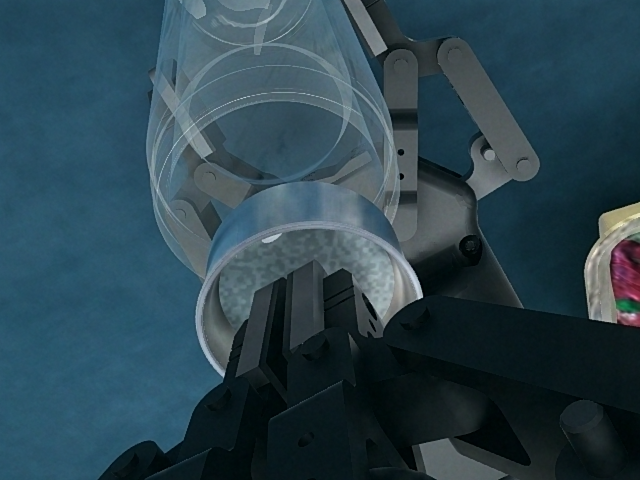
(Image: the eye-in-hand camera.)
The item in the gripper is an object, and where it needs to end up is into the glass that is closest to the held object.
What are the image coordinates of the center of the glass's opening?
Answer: (279, 202)

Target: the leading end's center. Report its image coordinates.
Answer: (304, 266)

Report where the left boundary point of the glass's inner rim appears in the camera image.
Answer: (170, 218)

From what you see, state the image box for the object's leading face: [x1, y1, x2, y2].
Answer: [207, 181, 399, 342]

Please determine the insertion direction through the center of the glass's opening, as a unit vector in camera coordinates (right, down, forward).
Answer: [-0.12, -0.58, 0.81]

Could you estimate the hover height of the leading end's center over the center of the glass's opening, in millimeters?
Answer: 11 mm

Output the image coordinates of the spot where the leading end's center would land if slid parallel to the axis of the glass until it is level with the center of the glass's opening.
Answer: (300, 240)

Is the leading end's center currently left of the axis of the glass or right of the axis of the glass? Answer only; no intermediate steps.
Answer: right

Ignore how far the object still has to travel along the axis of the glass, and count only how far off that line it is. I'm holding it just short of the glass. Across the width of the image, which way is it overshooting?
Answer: To the right.

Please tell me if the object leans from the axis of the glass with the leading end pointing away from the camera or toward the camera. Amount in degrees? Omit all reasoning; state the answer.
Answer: away, 3.9 degrees

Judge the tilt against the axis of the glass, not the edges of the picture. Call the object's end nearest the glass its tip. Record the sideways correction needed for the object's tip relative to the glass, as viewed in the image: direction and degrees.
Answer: Left, 1.6°

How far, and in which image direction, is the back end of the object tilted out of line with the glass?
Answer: 1.6° to the left

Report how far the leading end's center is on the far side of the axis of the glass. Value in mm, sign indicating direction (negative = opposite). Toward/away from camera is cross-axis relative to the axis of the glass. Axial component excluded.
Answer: 13
